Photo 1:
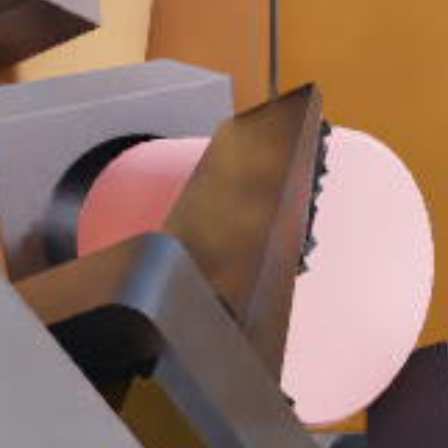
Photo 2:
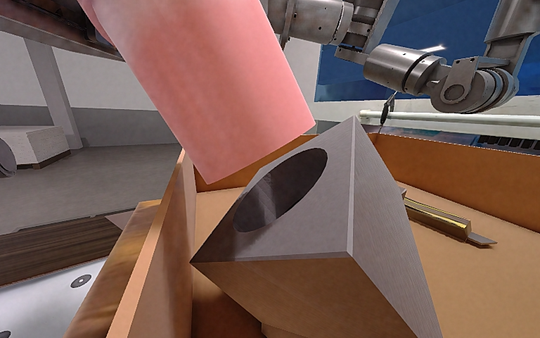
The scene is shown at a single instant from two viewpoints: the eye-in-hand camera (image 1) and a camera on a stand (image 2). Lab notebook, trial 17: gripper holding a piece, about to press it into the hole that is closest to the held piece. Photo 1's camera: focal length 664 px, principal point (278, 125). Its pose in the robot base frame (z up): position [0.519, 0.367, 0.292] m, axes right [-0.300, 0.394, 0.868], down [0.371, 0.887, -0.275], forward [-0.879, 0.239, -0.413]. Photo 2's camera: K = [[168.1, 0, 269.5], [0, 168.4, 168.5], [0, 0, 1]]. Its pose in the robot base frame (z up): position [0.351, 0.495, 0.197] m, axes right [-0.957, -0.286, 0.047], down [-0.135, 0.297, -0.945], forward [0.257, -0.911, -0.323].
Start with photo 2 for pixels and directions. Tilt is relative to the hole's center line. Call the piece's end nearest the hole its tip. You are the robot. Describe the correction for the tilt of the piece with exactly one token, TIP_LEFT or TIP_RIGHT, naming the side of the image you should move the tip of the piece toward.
TIP_RIGHT
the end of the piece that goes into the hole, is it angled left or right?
left
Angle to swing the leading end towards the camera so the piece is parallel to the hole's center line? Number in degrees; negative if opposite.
-4
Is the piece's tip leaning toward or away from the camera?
It's leaning toward the camera.
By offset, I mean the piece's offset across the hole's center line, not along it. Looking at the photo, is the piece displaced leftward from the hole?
No
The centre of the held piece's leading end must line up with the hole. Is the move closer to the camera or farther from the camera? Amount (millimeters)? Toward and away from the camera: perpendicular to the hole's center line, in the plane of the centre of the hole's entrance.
1.4 mm farther
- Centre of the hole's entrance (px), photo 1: (134, 221)
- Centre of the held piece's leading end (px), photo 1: (167, 231)
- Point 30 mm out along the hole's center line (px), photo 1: (175, 256)
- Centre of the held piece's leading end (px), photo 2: (260, 152)
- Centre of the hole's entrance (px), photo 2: (276, 184)
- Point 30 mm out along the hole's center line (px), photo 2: (233, 134)
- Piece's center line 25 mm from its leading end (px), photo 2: (231, 100)
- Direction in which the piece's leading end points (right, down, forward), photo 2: [0.48, 0.86, 0.17]
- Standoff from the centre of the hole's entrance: 16.4 mm
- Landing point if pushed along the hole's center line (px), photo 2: (283, 179)
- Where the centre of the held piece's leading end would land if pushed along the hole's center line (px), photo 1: (146, 213)
